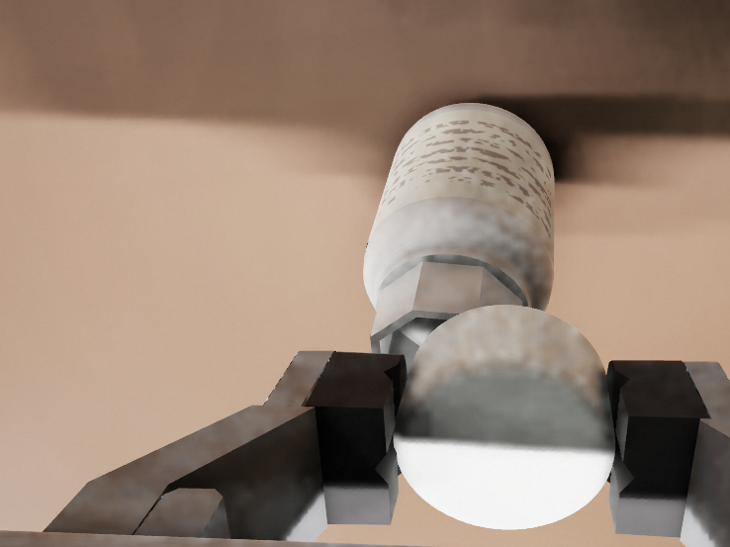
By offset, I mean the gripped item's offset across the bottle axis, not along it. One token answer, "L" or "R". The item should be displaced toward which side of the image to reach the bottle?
L

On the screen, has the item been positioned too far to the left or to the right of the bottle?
It has been positioned too far to the right.

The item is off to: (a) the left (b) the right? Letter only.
b

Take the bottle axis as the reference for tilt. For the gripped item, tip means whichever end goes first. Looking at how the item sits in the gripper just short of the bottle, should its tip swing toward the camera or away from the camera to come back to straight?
Its tip should swing 15° toward the camera.
